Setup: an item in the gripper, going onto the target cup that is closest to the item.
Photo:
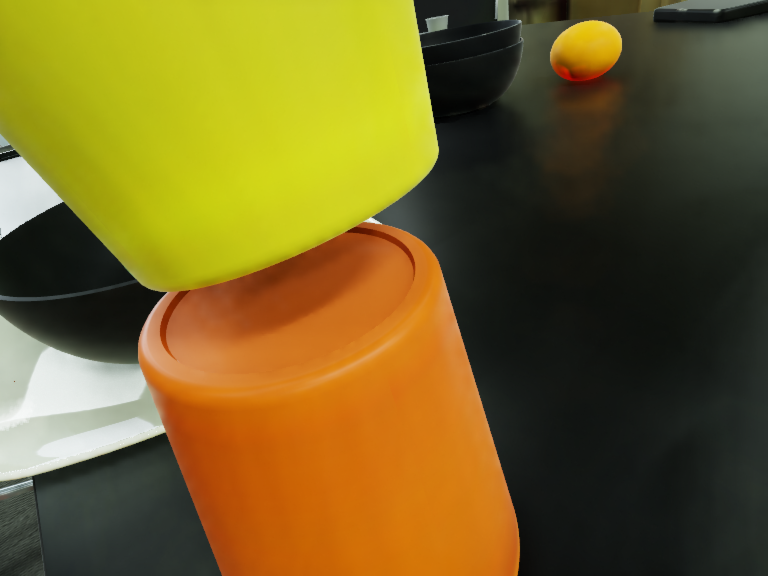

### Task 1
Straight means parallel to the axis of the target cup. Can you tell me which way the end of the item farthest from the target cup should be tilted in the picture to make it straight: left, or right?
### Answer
Right

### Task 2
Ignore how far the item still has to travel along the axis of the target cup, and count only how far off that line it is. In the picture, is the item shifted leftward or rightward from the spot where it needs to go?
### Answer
It's shifted rightward.

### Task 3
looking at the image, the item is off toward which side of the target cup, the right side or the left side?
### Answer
the right side

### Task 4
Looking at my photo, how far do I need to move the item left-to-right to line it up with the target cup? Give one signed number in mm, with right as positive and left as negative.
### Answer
-4.7 mm

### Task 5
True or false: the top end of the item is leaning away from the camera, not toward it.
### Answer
True

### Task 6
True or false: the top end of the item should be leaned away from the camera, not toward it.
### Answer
False

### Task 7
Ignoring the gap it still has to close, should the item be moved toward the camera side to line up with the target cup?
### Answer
Yes

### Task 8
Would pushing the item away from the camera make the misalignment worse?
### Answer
Yes

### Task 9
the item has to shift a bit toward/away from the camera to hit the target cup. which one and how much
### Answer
toward, 4.4 mm
